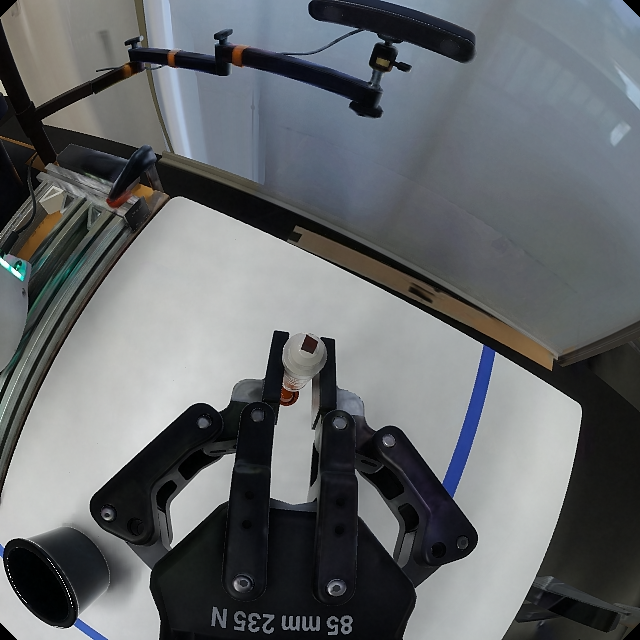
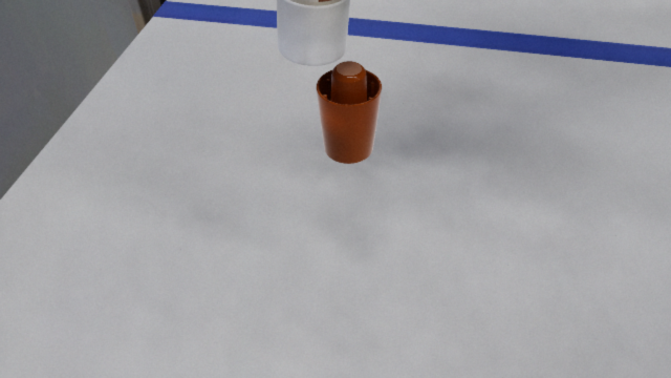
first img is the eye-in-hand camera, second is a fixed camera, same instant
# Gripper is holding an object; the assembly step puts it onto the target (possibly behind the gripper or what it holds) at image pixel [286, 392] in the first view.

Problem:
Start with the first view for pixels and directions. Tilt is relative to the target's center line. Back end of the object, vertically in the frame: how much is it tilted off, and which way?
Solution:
4°, down

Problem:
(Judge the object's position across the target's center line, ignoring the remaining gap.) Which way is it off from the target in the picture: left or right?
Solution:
Right

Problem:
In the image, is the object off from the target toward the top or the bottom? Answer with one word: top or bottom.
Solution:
top
